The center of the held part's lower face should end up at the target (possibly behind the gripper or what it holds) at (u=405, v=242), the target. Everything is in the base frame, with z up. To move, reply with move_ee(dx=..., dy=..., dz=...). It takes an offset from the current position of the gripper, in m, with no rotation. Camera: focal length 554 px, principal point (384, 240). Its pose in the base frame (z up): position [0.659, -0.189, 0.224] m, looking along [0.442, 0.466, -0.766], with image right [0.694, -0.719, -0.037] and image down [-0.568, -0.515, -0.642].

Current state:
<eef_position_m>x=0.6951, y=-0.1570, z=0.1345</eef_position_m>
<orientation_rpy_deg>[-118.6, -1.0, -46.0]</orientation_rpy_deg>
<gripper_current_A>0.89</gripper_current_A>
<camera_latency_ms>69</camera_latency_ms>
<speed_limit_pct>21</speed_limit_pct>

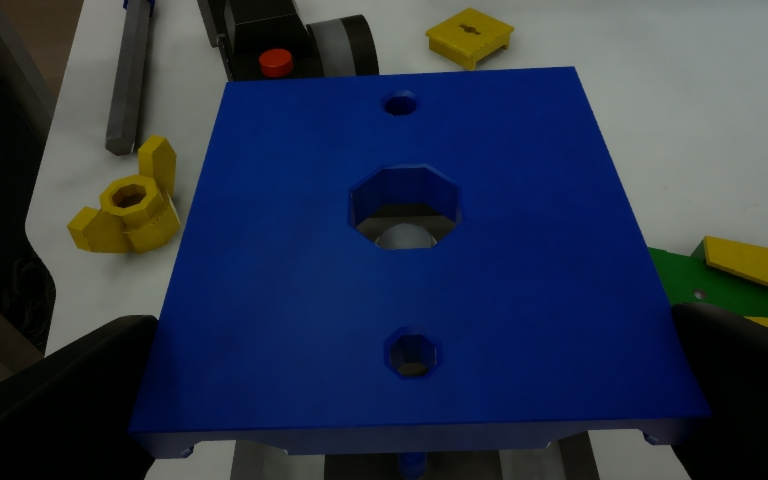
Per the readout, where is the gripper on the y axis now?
-0.1570 m
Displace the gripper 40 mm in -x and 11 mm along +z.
move_ee(dx=-0.0400, dy=0.0000, dz=0.0110)
